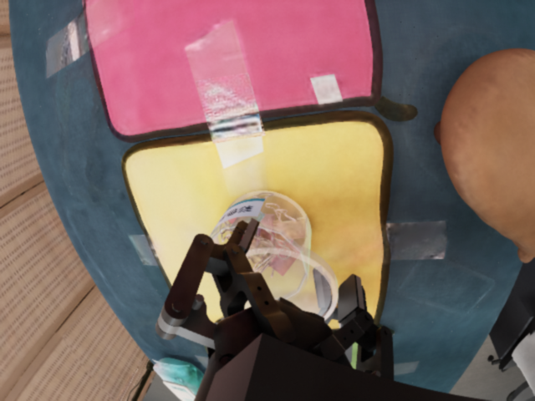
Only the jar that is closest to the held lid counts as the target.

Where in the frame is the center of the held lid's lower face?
(277, 288)

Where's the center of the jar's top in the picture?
(254, 269)

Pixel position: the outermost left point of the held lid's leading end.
(220, 272)

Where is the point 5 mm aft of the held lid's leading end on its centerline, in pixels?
(276, 293)

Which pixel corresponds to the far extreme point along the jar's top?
(246, 301)

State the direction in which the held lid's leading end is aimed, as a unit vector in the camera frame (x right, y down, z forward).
[0.18, -0.44, 0.88]

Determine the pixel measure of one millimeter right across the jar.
1.2

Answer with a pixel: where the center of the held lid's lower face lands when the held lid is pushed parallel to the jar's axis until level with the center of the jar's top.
(279, 278)

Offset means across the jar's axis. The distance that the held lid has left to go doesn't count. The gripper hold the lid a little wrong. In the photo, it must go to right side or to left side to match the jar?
Left side

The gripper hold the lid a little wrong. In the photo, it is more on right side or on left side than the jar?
Right side

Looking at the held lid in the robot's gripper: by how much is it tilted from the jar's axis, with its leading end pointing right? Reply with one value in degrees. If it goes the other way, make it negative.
0

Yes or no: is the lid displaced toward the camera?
No

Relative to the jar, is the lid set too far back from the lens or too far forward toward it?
Too far back from the lens, 3.1 mm.
